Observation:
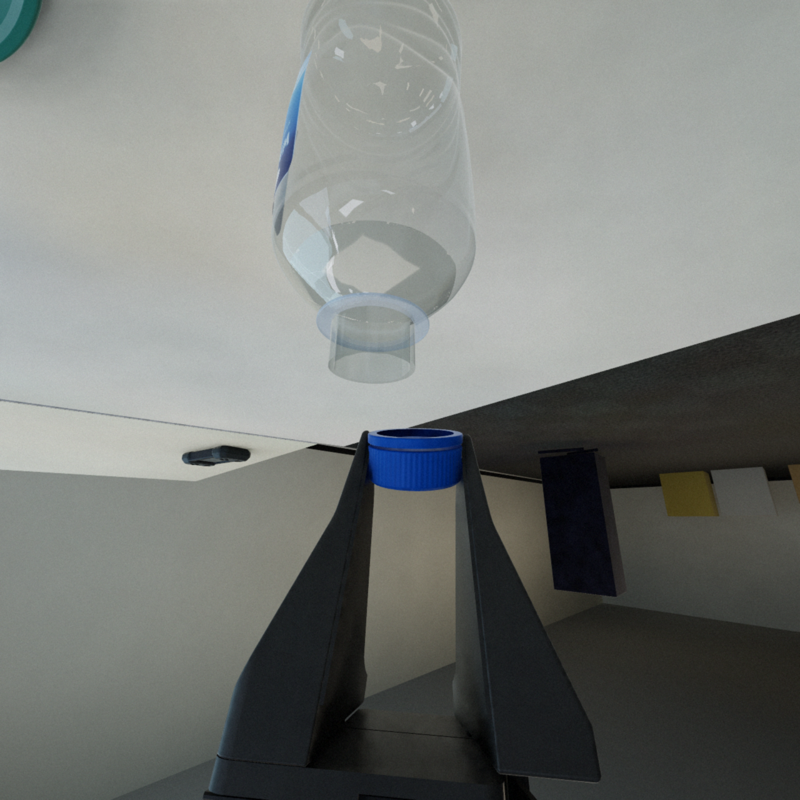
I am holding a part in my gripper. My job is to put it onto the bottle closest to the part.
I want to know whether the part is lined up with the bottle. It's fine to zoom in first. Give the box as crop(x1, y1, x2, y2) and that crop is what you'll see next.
crop(240, 260, 530, 550)
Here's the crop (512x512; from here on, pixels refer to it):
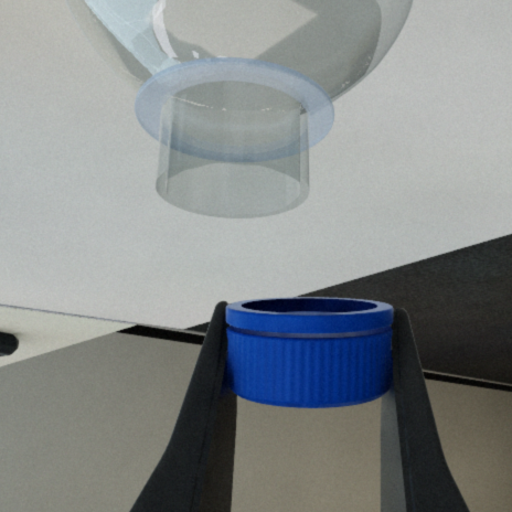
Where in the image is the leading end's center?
[309, 305]
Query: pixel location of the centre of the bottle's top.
[232, 191]
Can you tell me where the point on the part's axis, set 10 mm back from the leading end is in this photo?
[309, 359]
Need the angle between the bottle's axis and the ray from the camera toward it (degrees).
67
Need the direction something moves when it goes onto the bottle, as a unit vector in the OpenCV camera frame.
[0.01, -0.95, 0.31]
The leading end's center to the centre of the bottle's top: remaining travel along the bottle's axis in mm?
12.9 mm
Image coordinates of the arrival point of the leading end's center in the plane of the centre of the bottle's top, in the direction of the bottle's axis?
[308, 237]
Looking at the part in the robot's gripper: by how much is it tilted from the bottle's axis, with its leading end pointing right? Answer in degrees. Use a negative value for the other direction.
-1
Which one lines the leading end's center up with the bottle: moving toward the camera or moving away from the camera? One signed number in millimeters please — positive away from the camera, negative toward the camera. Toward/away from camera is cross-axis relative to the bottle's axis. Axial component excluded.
-21.8
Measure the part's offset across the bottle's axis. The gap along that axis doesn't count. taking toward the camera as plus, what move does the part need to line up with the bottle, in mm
+21.8 mm
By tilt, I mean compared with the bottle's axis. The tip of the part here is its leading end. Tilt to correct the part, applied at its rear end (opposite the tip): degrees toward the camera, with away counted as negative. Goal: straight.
19°
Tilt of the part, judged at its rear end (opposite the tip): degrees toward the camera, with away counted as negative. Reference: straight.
-19°
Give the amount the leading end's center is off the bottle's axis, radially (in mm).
25.4
